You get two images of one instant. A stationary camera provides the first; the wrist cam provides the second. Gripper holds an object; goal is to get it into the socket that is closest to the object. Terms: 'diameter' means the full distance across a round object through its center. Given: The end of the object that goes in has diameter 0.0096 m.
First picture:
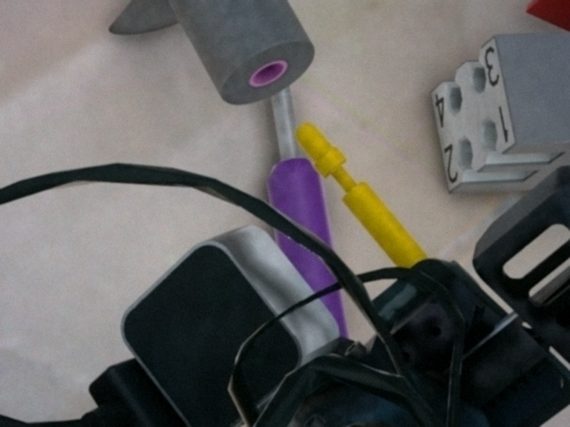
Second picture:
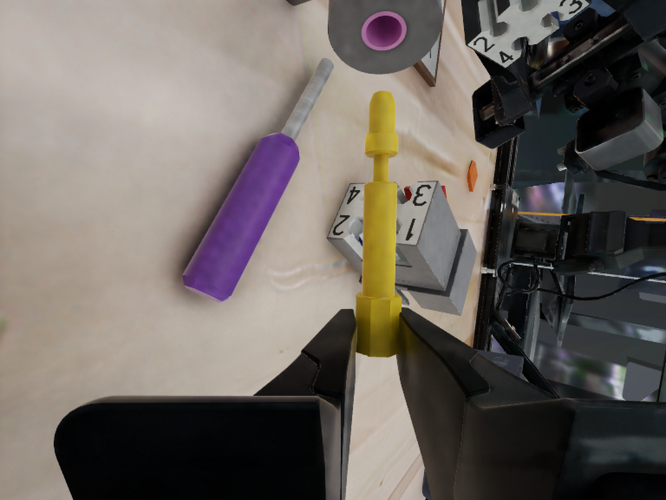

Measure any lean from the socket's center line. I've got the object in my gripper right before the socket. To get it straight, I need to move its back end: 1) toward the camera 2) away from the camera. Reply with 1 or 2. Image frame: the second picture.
1
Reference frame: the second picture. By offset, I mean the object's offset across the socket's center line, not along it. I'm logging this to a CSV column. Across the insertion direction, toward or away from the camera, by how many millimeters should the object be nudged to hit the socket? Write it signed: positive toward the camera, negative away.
2
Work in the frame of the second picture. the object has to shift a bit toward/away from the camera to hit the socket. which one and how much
toward, 2 mm
